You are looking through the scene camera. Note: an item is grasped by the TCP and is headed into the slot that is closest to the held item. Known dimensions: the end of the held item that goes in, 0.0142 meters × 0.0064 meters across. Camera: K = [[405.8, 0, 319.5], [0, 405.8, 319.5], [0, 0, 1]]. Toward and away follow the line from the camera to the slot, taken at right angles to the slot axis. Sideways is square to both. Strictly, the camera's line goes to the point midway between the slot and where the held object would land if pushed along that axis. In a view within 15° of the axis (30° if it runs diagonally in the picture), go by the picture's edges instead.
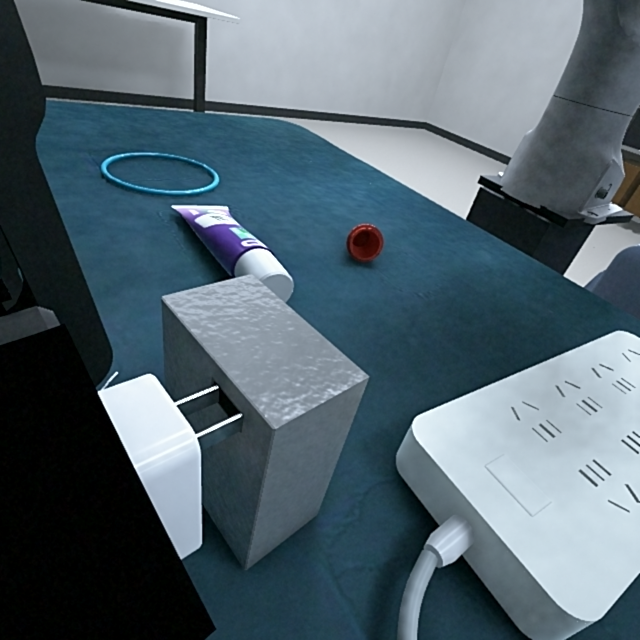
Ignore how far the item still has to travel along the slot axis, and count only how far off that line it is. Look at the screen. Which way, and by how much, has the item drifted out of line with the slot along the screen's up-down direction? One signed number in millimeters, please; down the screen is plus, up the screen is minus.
+1.1 mm

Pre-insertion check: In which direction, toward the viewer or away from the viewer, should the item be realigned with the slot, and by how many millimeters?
Away from the viewer, 5.4 mm

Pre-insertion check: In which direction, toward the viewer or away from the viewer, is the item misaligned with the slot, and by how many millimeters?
Toward the viewer, 5.4 mm

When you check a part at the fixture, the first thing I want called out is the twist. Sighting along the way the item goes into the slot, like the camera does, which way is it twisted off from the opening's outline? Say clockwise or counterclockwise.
counterclockwise

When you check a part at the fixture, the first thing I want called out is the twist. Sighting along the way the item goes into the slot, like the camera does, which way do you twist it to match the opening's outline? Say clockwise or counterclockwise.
clockwise

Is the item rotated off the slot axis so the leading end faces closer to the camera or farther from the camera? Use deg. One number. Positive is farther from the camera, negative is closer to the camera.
-1
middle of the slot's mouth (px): (226, 404)
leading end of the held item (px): (229, 406)
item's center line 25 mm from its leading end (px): (139, 447)
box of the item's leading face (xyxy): [216, 383, 243, 431]
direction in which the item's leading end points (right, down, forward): [0.75, -0.27, 0.61]
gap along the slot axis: 1.6 mm
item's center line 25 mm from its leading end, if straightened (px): (140, 448)
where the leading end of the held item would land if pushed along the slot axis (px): (234, 404)
